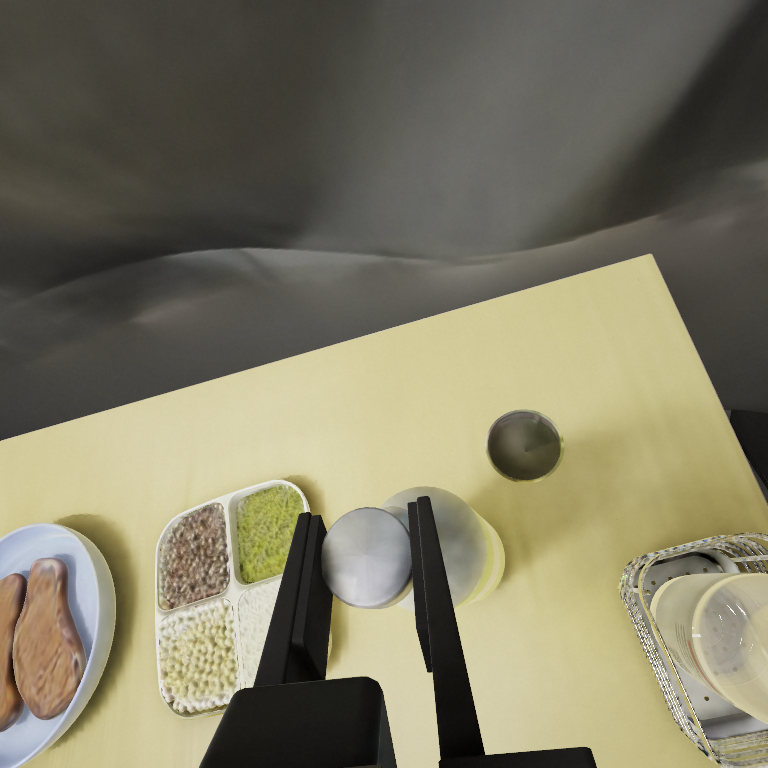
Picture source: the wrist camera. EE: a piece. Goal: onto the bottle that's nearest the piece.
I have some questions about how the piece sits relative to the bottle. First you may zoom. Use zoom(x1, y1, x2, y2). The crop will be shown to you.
zoom(300, 450, 530, 680)
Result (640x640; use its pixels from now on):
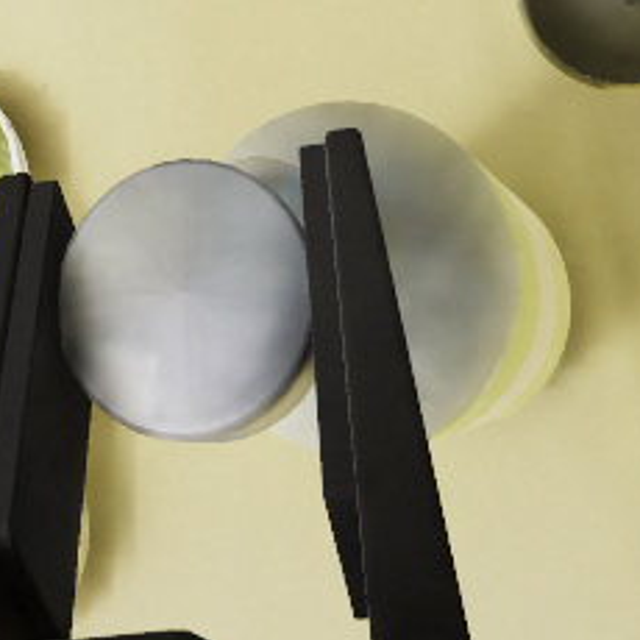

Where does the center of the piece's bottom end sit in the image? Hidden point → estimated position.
(216, 312)

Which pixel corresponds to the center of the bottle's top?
(254, 247)

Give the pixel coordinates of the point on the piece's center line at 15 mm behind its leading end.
(195, 299)

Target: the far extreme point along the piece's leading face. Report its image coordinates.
(104, 290)

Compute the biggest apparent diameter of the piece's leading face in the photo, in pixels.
252

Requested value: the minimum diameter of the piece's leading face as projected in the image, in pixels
231

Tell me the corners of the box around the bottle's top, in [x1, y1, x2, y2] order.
[172, 157, 340, 341]

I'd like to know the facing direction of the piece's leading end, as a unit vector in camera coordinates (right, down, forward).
[0.14, 0.44, 0.89]

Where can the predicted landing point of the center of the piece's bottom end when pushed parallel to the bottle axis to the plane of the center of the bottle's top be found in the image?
(298, 319)

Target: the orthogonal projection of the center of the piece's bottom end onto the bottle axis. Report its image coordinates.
(166, 225)

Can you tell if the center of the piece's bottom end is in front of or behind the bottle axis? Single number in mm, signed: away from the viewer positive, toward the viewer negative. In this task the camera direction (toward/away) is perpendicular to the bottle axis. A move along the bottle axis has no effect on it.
-8.5

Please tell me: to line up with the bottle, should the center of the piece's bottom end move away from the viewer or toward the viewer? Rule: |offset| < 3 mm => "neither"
Away

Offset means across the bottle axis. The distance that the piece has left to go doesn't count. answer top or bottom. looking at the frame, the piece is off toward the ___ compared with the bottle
bottom

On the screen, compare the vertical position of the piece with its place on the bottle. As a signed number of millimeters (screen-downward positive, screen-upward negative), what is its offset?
+9.1 mm

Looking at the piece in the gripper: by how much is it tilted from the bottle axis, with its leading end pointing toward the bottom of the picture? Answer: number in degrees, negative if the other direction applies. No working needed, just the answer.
+5

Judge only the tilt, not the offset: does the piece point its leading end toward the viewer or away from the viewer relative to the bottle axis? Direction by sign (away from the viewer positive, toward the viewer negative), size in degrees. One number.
+9

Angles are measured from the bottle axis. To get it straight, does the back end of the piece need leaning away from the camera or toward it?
Away from the camera
